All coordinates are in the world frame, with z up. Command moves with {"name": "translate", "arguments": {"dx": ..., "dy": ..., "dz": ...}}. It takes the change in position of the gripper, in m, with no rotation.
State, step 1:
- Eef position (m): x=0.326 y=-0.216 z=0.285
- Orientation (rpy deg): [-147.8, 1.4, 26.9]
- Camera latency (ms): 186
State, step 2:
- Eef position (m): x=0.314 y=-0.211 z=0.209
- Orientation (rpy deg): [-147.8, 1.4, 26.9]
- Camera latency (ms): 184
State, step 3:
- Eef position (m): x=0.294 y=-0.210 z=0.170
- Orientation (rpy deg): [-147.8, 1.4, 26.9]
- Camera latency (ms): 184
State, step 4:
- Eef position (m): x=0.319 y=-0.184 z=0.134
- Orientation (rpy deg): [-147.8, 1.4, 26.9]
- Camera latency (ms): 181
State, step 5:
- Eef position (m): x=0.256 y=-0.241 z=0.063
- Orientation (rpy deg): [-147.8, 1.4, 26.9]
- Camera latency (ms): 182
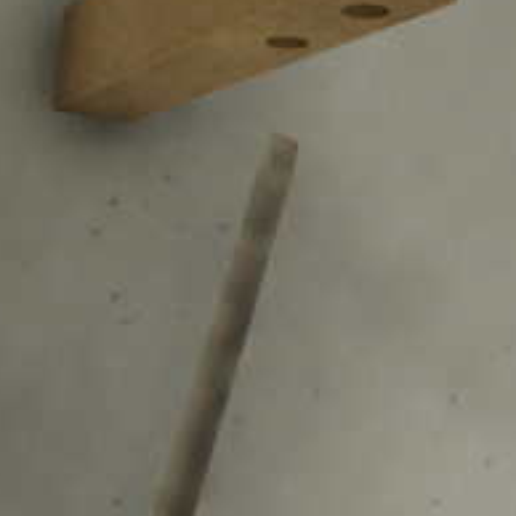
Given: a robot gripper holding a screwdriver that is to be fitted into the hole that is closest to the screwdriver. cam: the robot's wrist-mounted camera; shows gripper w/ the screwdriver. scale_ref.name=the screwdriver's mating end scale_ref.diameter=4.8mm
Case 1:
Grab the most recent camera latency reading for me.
182 ms
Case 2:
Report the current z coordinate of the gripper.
0.063 m
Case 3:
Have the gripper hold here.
{"name": "translate", "arguments": {"dx": 0.000, "dy": 0.000, "dz": 0.000}}
